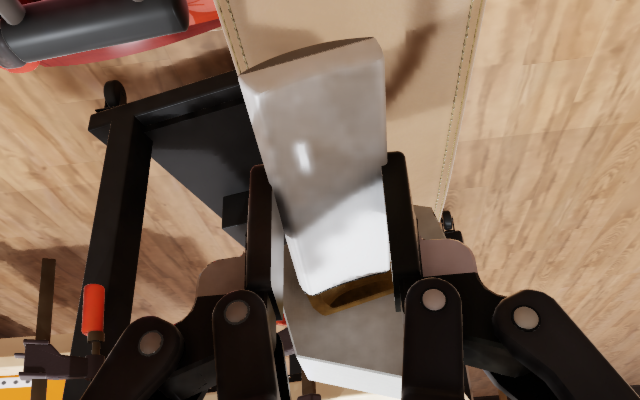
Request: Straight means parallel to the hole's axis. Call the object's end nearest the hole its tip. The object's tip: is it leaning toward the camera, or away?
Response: toward
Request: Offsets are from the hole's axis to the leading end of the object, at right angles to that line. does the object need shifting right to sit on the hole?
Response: yes
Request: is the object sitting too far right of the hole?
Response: no
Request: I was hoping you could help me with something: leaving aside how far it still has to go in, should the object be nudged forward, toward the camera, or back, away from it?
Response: back
